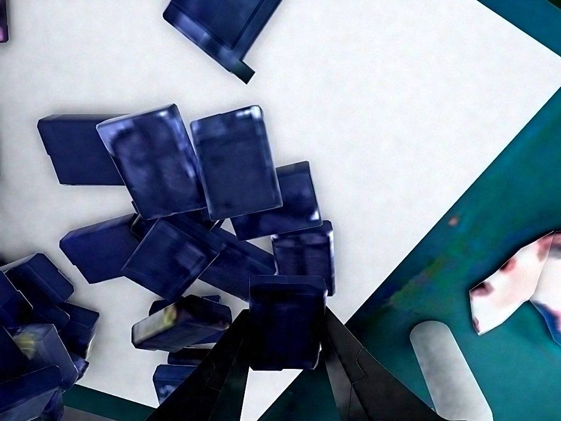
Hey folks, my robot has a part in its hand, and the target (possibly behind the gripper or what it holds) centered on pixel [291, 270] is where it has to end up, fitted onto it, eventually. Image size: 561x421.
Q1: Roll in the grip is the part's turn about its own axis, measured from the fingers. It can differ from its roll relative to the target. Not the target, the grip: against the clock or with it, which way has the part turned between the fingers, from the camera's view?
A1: with
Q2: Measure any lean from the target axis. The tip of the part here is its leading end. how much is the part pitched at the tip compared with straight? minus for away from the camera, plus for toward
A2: -5°
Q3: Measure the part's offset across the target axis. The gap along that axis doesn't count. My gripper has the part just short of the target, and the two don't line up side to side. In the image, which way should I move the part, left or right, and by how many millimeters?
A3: Right, 3.3 mm
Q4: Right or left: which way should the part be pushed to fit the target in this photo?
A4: It should be pushed to the right.
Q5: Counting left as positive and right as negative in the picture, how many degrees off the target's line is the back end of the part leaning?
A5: -5°
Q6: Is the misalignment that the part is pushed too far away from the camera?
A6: Yes
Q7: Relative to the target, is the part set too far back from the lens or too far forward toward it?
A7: Too far back from the lens, 1.9 mm.
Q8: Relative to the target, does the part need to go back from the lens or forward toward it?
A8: Forward toward the lens, 1.9 mm.
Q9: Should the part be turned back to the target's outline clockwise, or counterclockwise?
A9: counterclockwise
